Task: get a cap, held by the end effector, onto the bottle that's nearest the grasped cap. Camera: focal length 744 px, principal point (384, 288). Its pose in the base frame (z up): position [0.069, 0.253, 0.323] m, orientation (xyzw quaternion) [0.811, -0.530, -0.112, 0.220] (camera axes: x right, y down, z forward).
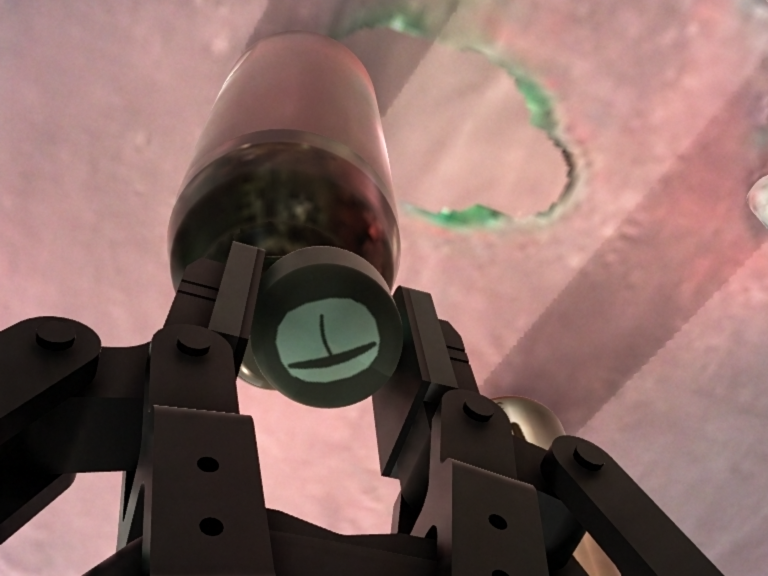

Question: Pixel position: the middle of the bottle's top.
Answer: (274, 353)

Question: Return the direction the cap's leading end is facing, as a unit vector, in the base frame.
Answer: [-0.19, 0.00, -0.98]

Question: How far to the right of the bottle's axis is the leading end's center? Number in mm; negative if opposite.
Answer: 9

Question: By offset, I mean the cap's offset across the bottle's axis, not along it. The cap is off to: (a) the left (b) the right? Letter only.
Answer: b

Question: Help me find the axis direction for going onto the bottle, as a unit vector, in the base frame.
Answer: [0.00, 0.00, -1.00]

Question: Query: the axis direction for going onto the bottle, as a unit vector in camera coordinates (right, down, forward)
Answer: [-0.05, -0.48, 0.88]

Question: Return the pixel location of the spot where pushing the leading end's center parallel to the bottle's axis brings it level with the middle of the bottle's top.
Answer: (323, 298)

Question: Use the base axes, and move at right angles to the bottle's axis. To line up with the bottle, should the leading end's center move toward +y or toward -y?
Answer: +y

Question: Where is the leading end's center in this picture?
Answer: (323, 313)

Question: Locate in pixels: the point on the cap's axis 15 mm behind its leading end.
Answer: (327, 340)

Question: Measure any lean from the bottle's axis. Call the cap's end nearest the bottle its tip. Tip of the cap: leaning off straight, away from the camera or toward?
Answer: Away

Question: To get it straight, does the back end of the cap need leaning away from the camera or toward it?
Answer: Away from the camera

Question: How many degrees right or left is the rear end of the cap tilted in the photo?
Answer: 3° right.

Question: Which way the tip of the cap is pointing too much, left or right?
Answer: It points too much to the left.

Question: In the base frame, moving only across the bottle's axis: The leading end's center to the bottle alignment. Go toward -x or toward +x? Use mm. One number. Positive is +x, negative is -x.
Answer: -17

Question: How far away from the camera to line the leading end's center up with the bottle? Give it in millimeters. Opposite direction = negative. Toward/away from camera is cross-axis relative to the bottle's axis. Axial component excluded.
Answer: 15

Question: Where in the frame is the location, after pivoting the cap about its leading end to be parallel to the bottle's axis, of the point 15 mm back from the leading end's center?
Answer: (321, 354)
